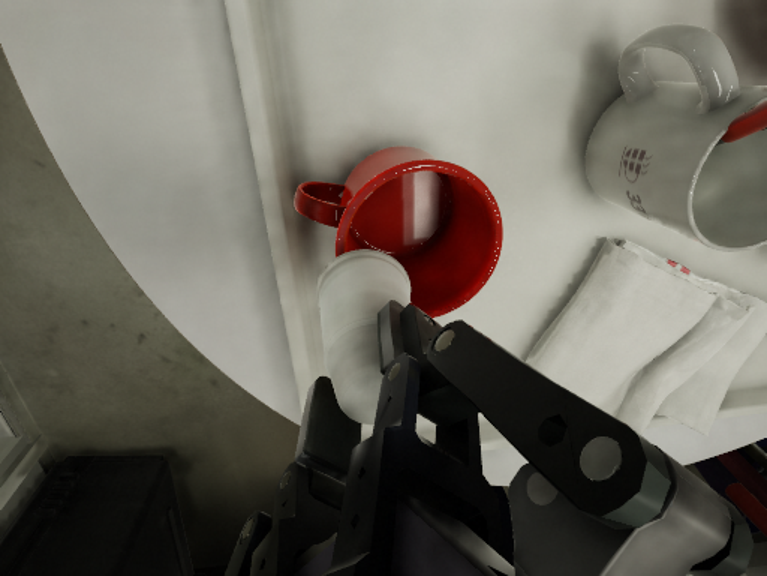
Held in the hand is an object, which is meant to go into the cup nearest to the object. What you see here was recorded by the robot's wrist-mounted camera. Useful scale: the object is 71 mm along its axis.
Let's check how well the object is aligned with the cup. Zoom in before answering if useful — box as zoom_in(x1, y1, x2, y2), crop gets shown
zoom_in(70, 100, 500, 530)
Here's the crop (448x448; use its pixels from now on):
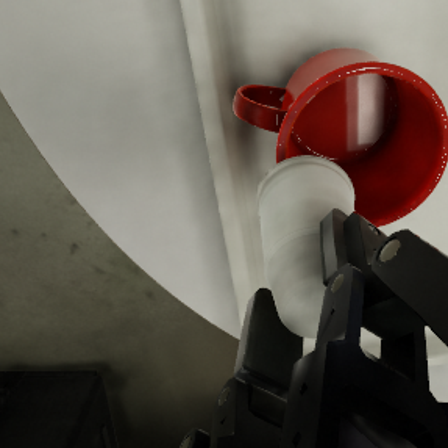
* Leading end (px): (305, 199)
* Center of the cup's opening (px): (366, 155)
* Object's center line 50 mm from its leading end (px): (315, 272)
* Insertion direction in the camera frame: [-0.12, -0.46, 0.88]
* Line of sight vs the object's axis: 32°
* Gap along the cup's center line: 26.2 mm
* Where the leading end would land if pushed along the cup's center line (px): (301, 175)
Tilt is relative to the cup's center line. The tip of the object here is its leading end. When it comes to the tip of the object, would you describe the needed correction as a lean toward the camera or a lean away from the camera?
Away
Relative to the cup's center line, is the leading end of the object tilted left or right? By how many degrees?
Right, 1°
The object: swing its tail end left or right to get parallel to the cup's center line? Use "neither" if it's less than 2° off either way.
neither
